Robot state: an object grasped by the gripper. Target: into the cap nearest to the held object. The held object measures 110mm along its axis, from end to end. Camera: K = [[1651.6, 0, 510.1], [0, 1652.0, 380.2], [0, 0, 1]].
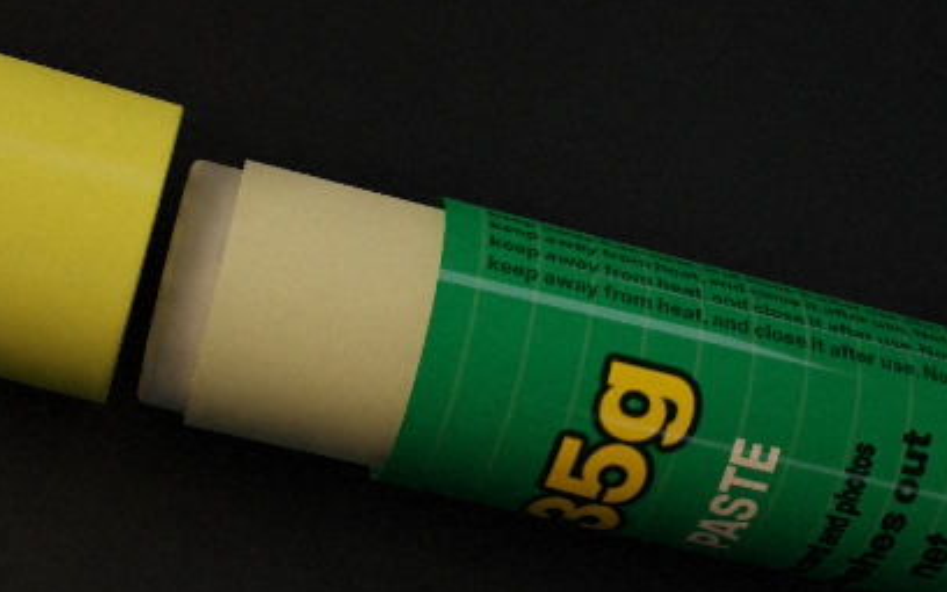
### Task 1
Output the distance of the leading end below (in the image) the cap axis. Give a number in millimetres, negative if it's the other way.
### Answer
2

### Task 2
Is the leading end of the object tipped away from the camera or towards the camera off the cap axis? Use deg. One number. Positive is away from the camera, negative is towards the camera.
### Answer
3

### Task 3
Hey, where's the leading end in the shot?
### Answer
[165, 279]

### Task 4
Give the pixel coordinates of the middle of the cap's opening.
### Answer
[144, 255]

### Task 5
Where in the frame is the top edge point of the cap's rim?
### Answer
[181, 118]

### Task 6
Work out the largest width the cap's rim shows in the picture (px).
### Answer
280 px

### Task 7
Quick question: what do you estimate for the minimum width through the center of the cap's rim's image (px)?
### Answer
4 px

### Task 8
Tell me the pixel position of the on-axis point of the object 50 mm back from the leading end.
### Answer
[640, 394]

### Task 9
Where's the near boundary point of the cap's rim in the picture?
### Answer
[145, 255]

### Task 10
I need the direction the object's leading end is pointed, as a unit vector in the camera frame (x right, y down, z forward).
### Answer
[-0.96, -0.23, -0.19]

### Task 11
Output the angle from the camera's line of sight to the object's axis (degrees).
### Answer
88°

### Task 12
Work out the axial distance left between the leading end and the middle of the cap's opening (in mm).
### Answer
3 mm

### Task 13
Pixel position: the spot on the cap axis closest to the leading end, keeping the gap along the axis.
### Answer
[169, 262]

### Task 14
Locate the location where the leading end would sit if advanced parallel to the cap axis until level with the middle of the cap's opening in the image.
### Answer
[139, 273]
